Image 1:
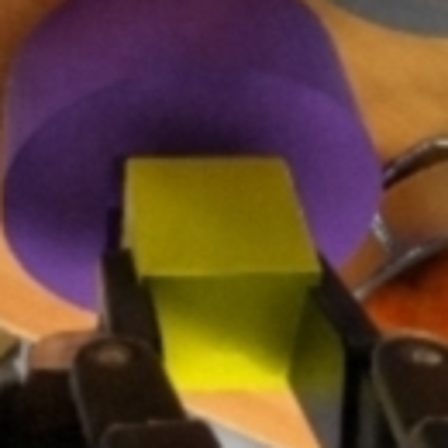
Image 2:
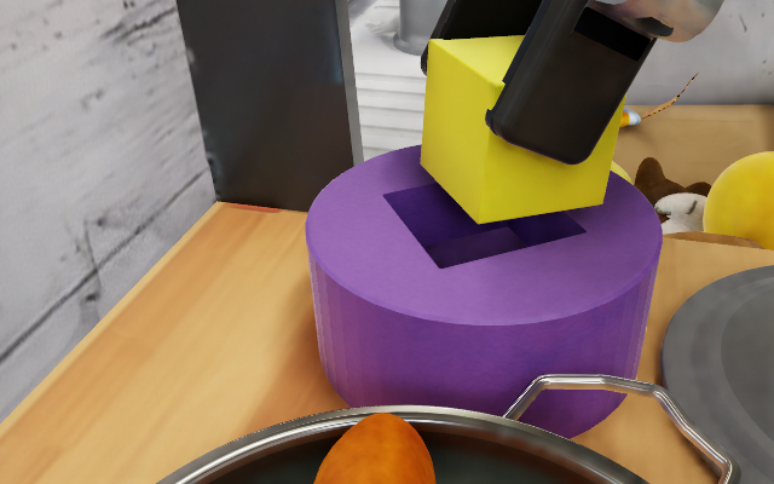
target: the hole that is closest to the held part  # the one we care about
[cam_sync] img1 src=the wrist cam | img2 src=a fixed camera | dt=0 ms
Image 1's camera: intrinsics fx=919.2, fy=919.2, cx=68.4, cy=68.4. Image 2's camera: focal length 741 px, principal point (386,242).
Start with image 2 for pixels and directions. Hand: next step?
Tilt the held part's tail end 4 degrees to the left, pivoting on its leading end. Shift the held part 5.9 mm to the left and 2.8 mm nearer to the camera. Then guide it straight in.
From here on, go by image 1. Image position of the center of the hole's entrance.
(189,215)
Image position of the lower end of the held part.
(198,215)
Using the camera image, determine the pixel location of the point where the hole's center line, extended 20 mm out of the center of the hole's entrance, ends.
(201,297)
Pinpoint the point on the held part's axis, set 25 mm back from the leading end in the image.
(218,319)
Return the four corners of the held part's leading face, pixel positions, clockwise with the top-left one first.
(127,157), (284,156), (262,268), (120,270)
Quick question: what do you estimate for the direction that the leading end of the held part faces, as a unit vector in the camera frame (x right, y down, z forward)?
[-0.02, -0.57, 0.82]
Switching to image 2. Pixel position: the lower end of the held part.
(507,183)
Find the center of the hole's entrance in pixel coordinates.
(479,212)
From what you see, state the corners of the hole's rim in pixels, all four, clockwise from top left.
(381,194), (511,166), (587,232), (439,269)
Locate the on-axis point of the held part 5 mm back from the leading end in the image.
(510,162)
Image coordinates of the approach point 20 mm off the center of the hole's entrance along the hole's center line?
(482,128)
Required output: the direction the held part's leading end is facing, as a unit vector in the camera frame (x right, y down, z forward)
[-0.04, 0.85, 0.52]
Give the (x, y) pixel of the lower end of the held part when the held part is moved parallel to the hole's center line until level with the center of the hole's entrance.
(506,206)
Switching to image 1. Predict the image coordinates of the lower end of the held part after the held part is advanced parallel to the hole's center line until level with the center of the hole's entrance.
(194,193)
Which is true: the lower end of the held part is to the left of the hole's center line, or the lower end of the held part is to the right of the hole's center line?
right
